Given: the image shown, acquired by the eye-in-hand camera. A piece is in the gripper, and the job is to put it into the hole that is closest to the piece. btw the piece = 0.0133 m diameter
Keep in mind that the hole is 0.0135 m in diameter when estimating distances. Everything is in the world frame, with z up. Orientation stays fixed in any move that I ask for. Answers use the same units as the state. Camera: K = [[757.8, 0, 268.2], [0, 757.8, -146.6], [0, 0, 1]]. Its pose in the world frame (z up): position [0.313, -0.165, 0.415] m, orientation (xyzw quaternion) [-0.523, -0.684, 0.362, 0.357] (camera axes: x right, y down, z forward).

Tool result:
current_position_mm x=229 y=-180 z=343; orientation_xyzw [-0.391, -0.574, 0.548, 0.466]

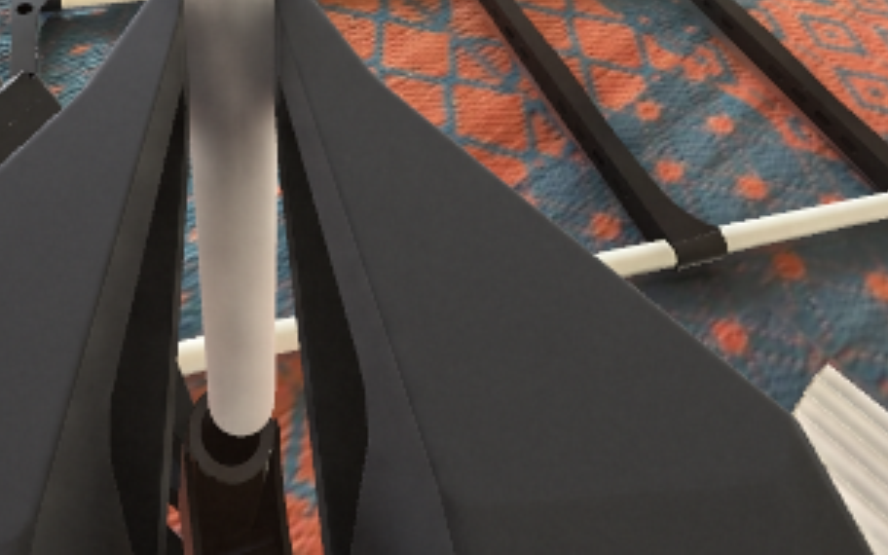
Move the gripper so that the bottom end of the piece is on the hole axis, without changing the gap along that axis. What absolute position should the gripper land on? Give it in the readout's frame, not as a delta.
x=225 y=-181 z=343

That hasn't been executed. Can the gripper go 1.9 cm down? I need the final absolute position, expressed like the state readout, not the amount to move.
x=229 y=-180 z=324
